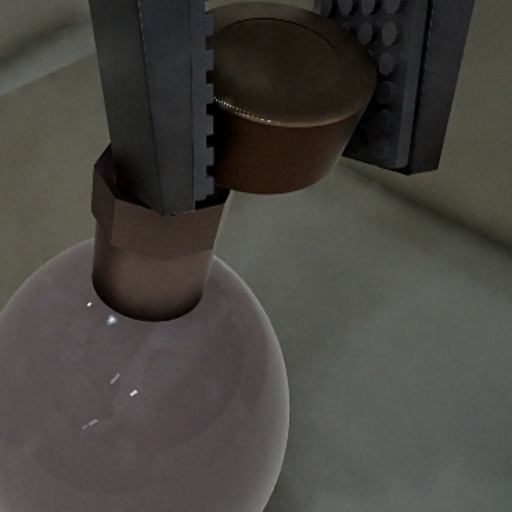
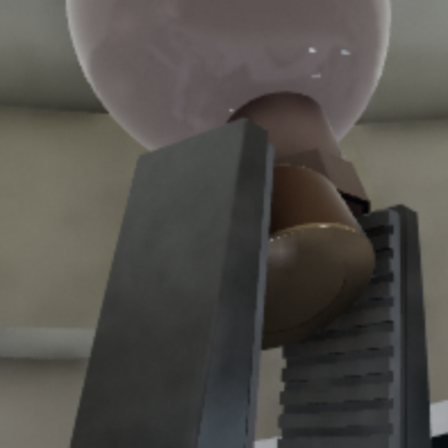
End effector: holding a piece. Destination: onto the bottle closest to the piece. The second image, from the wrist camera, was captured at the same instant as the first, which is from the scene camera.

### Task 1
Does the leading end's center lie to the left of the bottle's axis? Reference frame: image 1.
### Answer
No
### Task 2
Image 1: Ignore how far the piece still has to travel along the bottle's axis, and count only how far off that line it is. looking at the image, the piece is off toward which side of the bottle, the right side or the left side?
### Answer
the right side
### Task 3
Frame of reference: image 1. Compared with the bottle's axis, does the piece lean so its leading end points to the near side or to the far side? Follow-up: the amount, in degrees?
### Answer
7.7° to the far side
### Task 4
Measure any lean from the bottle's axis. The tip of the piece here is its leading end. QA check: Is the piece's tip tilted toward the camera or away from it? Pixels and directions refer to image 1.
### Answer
The tip is tilted 7.7° away from the camera.
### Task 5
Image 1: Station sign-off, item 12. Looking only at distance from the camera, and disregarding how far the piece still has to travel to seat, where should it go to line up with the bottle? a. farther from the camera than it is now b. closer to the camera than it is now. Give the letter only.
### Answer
b
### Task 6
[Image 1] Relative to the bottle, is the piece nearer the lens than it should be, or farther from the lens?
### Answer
Farther
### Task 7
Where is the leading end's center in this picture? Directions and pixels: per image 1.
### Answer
x=249, y=132
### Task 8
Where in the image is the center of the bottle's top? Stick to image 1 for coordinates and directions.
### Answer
x=166, y=168
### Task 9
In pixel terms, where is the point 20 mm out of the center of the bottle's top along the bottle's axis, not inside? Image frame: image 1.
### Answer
x=187, y=51
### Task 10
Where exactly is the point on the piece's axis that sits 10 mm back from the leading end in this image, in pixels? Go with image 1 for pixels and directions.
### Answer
x=267, y=80
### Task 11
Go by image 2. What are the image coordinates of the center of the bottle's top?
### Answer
x=310, y=233
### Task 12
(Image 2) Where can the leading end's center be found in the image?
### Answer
x=256, y=230
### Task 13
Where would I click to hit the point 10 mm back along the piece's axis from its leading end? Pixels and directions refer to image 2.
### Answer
x=278, y=274
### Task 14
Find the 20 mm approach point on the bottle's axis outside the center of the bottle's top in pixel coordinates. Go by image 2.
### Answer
x=344, y=325
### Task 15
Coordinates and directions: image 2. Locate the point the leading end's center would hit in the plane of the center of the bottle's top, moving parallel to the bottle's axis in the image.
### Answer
x=250, y=211
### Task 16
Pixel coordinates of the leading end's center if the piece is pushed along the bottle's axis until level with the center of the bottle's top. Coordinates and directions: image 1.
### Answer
x=243, y=153
